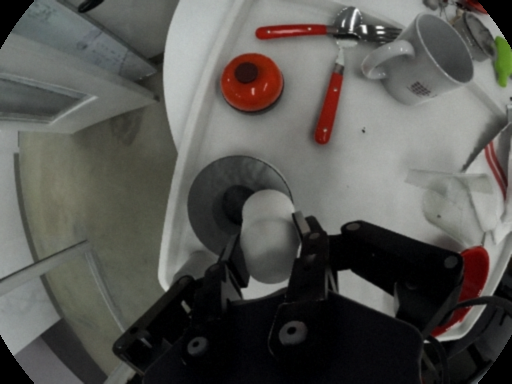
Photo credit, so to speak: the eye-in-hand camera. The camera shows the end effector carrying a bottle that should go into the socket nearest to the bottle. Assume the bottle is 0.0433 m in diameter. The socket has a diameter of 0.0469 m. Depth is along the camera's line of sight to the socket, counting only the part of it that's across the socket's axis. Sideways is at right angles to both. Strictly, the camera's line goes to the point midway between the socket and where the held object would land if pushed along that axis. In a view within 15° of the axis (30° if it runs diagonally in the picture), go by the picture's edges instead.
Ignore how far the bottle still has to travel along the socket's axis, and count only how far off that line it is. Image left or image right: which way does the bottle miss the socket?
Image right

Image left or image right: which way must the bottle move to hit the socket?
Image left

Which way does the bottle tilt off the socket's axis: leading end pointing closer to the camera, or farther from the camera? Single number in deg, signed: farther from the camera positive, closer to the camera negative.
-7

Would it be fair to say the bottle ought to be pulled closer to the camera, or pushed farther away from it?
pushed

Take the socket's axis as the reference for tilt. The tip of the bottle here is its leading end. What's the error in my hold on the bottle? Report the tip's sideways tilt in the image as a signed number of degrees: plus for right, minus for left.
-10°

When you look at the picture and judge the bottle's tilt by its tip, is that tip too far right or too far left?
The tip is too far left.
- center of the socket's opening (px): (237, 211)
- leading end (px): (268, 213)
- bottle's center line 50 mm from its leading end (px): (270, 248)
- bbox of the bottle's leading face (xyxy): [242, 189, 294, 235]
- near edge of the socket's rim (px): (250, 188)
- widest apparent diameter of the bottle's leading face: 52 px
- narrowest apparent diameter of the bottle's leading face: 47 px
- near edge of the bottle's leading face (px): (282, 192)
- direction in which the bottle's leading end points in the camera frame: [0.03, -0.33, 0.94]
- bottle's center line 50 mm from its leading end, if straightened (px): (262, 234)
